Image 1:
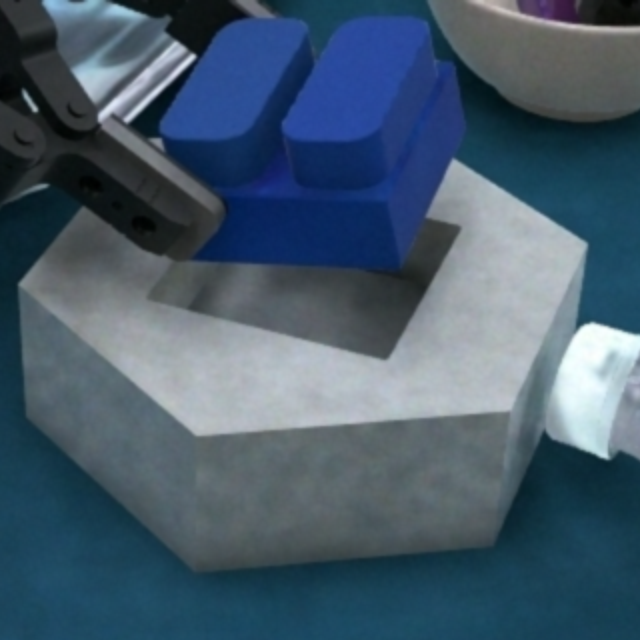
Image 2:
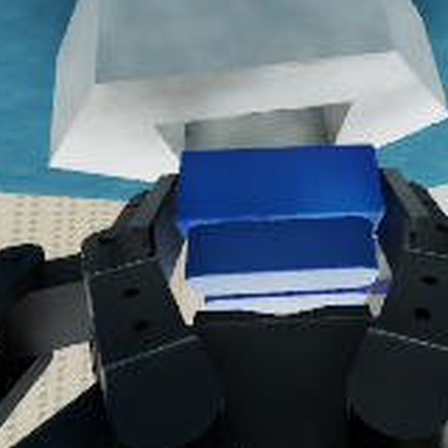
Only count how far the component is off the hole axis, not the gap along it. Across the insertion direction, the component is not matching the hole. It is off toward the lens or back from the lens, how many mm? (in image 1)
Back from the lens, 6 mm.

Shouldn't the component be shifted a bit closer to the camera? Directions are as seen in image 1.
Yes

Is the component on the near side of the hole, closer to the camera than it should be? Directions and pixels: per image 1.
No

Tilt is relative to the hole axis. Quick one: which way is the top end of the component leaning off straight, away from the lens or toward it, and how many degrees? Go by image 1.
Toward the lens, 2°

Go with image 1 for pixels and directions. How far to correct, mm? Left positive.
3 mm

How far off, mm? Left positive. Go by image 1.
-3 mm

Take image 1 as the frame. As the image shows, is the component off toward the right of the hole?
Yes

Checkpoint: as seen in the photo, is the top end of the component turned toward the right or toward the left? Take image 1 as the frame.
left

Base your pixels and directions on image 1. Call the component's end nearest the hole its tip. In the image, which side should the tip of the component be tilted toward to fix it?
Left
